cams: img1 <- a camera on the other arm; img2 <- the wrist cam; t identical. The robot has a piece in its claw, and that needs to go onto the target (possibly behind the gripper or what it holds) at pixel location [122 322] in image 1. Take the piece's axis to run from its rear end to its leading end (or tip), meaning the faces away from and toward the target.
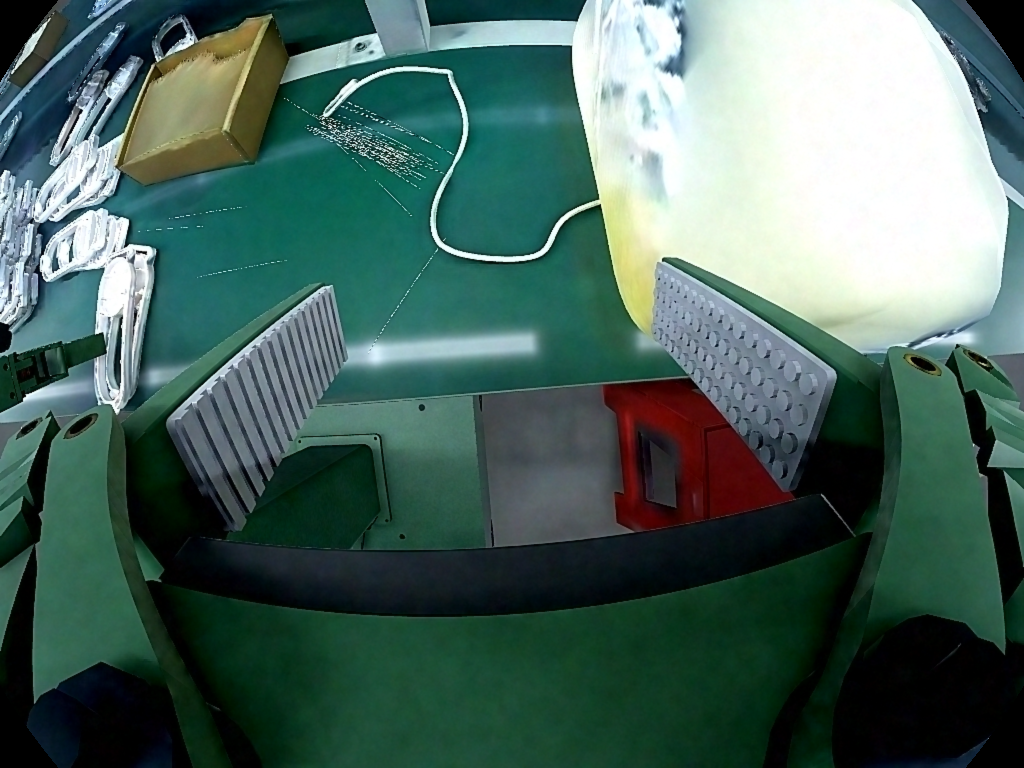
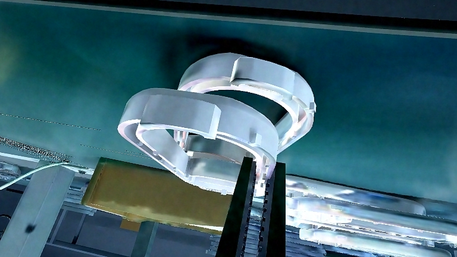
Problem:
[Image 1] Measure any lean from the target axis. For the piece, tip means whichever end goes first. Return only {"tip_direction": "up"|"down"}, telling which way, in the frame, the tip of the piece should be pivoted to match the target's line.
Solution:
{"tip_direction": "up"}
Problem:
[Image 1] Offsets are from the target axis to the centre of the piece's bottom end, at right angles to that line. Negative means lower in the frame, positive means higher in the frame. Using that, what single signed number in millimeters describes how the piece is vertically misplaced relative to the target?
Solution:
-11.2 mm
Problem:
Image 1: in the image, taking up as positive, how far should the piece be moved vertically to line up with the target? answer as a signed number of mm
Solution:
+11.2 mm
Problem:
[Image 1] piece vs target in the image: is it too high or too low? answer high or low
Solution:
low
